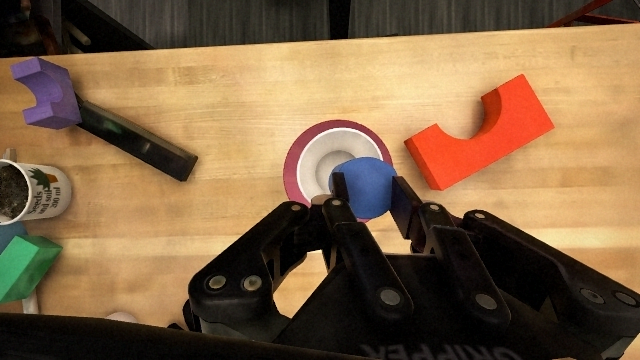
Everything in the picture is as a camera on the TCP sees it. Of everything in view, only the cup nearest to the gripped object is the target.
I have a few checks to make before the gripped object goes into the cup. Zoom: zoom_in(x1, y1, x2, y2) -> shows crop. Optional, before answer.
zoom_in(290, 90, 480, 280)
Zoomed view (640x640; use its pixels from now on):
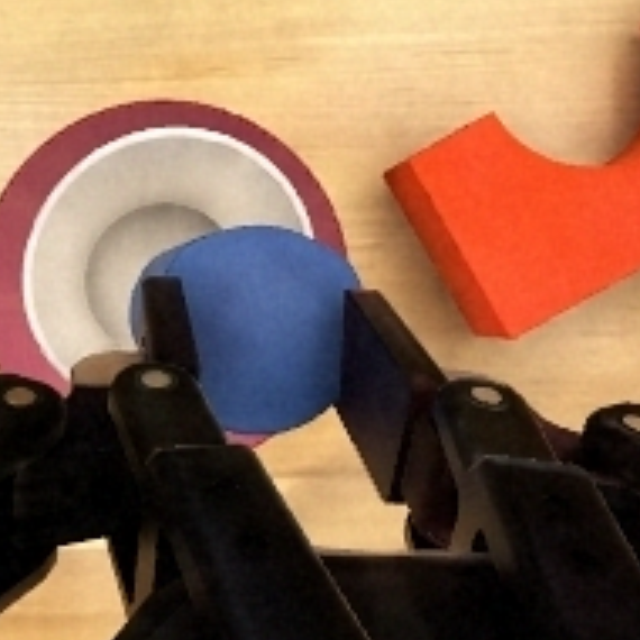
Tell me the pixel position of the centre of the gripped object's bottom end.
(204,313)
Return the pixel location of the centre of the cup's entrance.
(167,271)
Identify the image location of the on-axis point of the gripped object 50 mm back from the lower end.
(241,322)
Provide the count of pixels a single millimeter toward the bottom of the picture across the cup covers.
3.7
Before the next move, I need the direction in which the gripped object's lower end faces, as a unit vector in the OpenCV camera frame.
[-0.04, -0.03, 1.00]
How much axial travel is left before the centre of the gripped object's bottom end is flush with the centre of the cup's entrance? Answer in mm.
Hard to tell when looking along the axis: roughly 0 to 24 mm. A look from the side would settle it.
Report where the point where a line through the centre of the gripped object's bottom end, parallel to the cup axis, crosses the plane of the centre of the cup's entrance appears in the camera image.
(203,313)
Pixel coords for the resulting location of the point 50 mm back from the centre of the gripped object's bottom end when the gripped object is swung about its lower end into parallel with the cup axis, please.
(220,316)
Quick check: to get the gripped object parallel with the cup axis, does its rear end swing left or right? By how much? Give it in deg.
left, 5°
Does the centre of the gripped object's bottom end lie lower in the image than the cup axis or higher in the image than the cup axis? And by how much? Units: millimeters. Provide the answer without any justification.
lower, 11 mm
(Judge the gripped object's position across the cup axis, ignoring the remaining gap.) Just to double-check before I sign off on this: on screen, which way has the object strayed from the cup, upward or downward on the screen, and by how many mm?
Downward, 11 mm
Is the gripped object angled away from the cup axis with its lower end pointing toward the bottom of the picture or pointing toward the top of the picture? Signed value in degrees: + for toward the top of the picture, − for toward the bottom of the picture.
2
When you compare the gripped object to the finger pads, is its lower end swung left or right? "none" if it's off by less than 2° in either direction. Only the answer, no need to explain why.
none
